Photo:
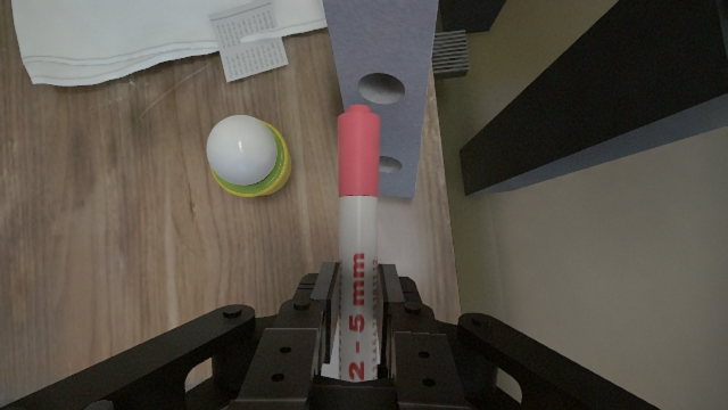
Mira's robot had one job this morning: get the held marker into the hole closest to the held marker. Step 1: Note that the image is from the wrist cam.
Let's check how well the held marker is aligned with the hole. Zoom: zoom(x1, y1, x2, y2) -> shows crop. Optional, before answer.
zoom(230, 50, 470, 290)
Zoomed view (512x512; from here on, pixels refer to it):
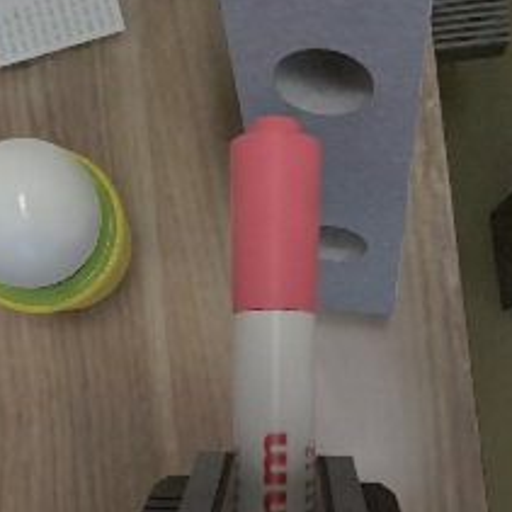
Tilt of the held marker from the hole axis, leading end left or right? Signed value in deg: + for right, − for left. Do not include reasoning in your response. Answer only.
-9.0
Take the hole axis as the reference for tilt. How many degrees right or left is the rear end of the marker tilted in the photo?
9.0° right.
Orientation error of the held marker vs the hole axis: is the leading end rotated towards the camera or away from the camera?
towards
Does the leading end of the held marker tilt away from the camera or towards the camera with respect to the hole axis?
towards
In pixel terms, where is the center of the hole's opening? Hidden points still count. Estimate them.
[323, 83]
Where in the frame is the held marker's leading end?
[275, 123]
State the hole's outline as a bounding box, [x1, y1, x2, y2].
[272, 48, 373, 114]
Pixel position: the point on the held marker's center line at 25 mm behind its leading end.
[274, 246]
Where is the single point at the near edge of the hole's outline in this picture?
[329, 49]
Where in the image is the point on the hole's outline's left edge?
[272, 74]
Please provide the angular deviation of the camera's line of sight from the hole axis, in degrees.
52.1
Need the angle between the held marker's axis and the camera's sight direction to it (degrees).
69.9
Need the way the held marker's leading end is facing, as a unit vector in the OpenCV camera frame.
[0.00, -0.99, 0.11]
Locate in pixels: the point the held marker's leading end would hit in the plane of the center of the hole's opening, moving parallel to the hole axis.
[283, 78]
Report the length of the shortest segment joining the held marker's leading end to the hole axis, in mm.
8.2
